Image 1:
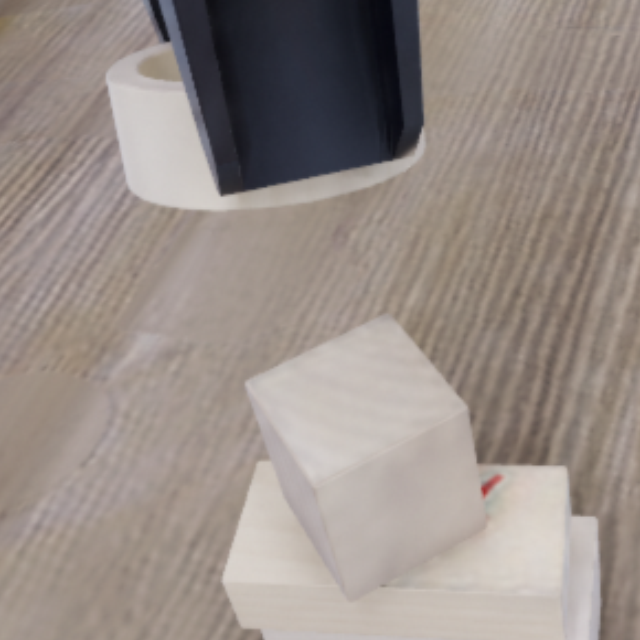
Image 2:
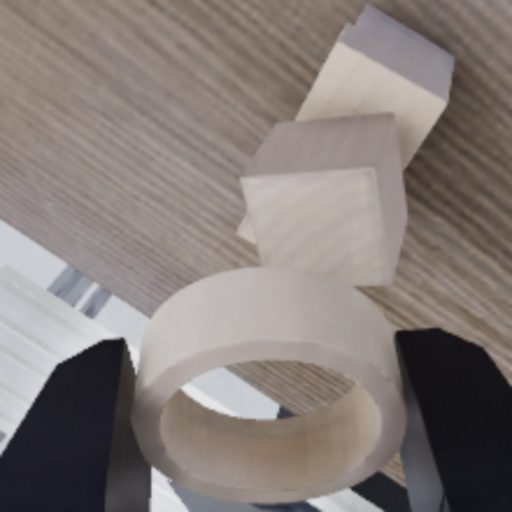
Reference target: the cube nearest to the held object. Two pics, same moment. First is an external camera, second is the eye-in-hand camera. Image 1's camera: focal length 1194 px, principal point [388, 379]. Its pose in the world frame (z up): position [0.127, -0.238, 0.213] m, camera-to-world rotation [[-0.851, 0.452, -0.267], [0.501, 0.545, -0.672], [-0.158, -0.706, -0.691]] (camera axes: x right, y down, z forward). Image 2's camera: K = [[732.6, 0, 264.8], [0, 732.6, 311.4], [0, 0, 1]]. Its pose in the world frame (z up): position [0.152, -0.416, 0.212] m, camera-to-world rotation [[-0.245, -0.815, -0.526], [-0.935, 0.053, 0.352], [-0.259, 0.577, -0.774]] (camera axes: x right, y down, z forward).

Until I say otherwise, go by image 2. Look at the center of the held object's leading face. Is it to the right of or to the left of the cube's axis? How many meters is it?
right, 0.0006 m
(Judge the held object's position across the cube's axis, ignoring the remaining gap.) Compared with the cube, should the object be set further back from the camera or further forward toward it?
Further back
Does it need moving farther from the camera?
Yes.
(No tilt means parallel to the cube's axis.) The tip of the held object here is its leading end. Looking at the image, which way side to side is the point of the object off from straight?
Left
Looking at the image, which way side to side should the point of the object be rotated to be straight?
Right
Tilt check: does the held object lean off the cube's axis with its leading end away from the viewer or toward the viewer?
toward
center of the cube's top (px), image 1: [353, 392]
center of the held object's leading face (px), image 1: [277, 161]
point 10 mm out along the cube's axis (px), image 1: [341, 348]
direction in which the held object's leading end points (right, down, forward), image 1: [0.10, 0.89, 0.44]
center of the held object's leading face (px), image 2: [268, 358]
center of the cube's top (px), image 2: [316, 233]
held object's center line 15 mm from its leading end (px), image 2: [270, 432]
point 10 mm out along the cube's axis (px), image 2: [306, 257]
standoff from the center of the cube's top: 0.0456 m
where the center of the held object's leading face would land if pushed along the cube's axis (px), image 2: [322, 225]
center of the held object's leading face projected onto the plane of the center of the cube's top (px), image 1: [338, 391]
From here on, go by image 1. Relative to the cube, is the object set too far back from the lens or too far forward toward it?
Too far back from the lens, 1.1 mm.
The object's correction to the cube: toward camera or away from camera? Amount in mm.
Toward camera, 1.1 mm.
